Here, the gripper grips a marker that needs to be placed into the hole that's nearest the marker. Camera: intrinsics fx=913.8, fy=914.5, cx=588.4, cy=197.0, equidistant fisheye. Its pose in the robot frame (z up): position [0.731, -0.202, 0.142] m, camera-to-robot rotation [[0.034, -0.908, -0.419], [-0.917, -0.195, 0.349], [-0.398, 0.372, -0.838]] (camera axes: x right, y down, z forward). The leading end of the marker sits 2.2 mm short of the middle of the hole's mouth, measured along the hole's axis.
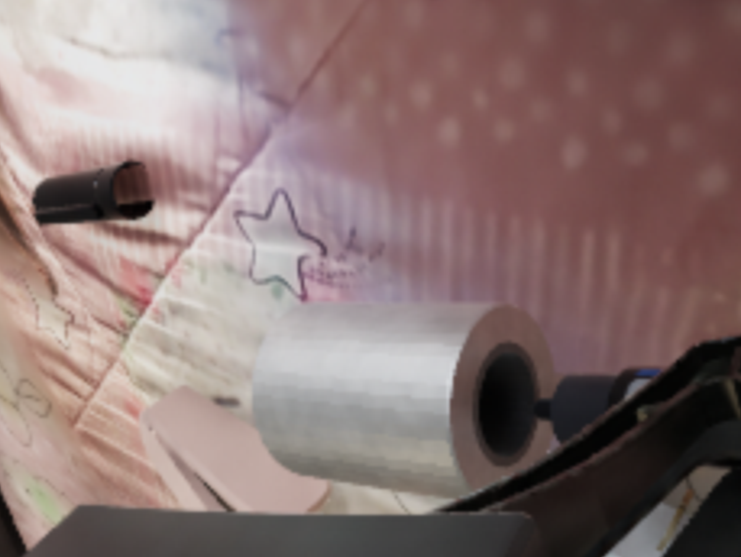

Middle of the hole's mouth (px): (508, 404)
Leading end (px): (535, 408)
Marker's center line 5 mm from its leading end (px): (560, 410)
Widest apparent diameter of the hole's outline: 105 px
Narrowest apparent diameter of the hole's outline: 56 px
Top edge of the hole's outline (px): (511, 352)
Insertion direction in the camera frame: [-0.89, 0.06, 0.45]
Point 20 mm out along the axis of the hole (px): (628, 411)
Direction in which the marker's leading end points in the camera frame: [-0.81, 0.10, 0.58]
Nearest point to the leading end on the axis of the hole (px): (520, 405)
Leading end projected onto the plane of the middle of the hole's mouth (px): (523, 408)
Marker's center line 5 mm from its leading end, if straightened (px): (563, 410)

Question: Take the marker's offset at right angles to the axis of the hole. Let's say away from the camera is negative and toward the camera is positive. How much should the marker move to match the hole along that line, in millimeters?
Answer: +5 mm

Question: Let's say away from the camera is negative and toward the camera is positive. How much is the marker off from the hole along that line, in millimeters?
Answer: -5 mm

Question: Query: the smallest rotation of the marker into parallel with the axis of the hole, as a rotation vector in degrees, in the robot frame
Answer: [7, 2, -5]

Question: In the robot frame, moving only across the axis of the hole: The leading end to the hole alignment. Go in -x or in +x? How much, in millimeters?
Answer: 3 mm +x

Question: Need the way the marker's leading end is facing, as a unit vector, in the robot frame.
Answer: [-0.36, 0.93, -0.13]

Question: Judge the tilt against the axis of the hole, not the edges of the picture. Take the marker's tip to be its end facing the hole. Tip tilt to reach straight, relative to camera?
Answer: 9° toward the camera.

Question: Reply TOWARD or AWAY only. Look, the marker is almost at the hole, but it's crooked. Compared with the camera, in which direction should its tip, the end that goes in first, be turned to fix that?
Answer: TOWARD
